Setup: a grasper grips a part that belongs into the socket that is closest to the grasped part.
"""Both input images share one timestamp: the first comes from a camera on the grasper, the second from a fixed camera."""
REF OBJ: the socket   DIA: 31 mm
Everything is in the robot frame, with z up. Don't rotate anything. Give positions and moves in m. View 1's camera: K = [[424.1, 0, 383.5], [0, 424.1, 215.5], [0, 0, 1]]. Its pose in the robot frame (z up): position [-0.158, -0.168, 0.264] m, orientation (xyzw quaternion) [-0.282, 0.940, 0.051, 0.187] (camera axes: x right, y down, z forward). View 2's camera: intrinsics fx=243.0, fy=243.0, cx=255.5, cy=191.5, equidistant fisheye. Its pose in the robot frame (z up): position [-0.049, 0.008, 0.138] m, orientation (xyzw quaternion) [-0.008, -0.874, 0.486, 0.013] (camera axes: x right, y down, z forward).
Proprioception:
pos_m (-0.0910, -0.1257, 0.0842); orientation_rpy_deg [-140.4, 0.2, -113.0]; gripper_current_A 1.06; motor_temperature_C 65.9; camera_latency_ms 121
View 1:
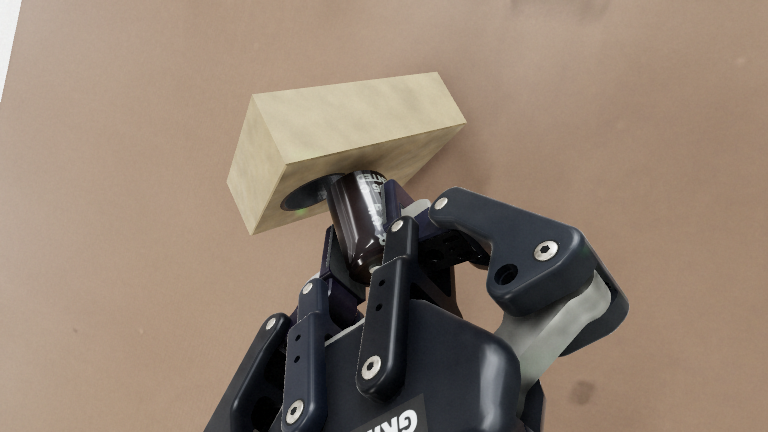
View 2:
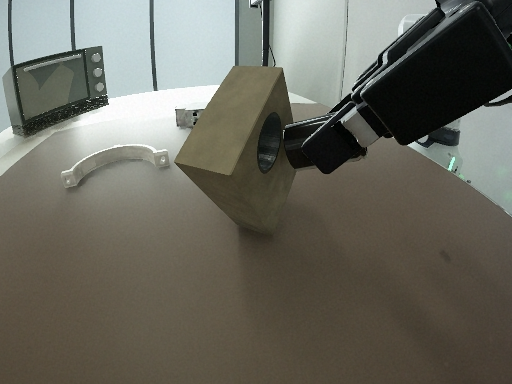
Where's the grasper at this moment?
(-0.0910, -0.1257, 0.0842)
